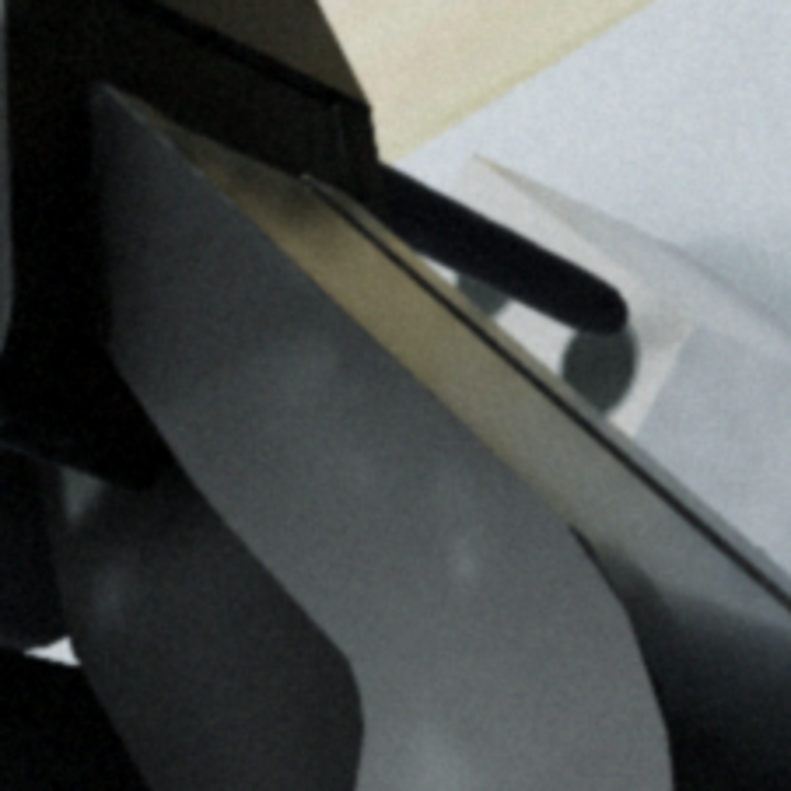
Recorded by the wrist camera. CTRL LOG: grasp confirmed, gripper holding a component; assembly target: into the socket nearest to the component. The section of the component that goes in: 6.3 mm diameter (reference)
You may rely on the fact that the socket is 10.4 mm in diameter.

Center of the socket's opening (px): (597, 366)
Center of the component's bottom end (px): (619, 320)
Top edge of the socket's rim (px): (614, 320)
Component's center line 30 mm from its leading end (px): (419, 218)
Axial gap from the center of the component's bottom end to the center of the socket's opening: 2.7 mm
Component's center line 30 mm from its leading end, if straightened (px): (408, 229)
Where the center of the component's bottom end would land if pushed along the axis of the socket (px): (637, 327)
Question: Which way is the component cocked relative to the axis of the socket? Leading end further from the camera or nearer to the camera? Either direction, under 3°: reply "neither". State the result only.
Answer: neither
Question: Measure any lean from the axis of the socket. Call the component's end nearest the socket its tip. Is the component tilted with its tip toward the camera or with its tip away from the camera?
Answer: It's tilted 2° with its tip away from the camera.
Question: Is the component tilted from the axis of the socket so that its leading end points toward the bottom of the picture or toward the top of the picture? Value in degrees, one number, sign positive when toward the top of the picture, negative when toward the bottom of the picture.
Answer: -3
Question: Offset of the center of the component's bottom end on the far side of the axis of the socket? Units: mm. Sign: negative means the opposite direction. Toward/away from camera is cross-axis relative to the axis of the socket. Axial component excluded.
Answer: -3.6
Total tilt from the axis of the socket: 3°
